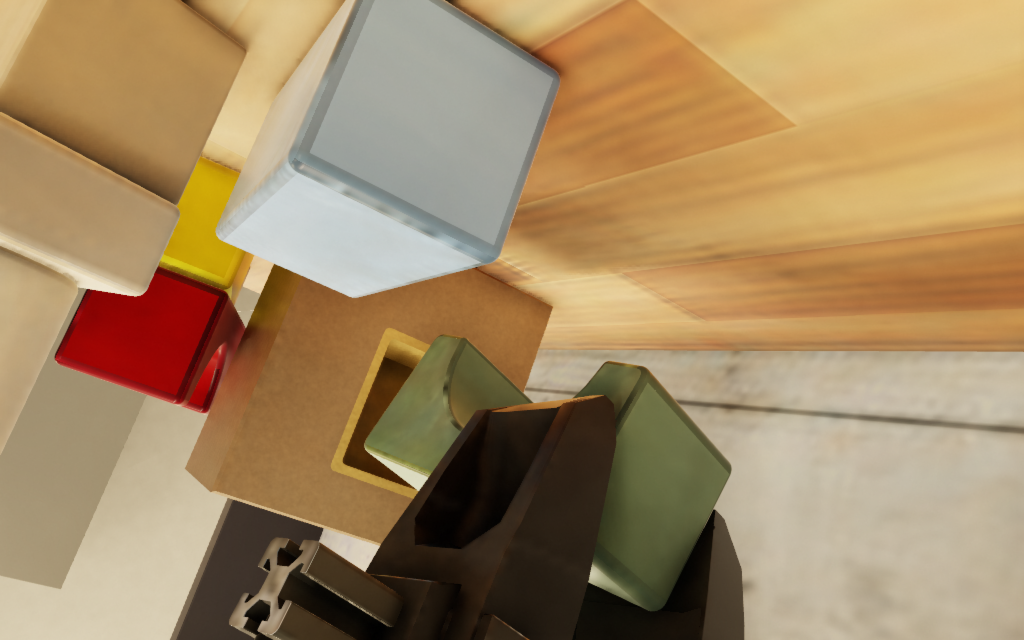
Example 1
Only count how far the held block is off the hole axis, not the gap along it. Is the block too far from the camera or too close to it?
Too close to the camera, by 7.0 mm.
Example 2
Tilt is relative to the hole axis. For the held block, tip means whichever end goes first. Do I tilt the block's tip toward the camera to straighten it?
No.
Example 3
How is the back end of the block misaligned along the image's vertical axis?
Tilted down
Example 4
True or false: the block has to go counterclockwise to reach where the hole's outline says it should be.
True.
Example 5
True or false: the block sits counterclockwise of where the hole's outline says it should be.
False.
